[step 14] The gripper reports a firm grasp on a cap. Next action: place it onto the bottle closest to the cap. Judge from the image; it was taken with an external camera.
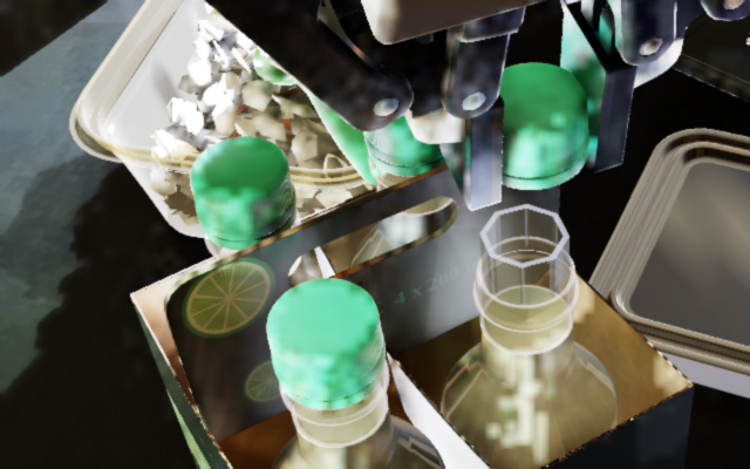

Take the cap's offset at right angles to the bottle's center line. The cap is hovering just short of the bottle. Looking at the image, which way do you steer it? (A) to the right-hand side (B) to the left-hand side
B
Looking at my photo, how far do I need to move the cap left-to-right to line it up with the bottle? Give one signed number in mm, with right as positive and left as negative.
-2 mm
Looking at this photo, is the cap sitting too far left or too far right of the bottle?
It's sitting too far right.
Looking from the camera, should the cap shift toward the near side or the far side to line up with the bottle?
Near side
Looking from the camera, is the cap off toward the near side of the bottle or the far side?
Far side
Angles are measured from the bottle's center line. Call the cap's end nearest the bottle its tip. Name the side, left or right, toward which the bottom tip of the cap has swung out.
right
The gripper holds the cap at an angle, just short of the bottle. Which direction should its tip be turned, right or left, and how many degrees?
Left, 2 degrees
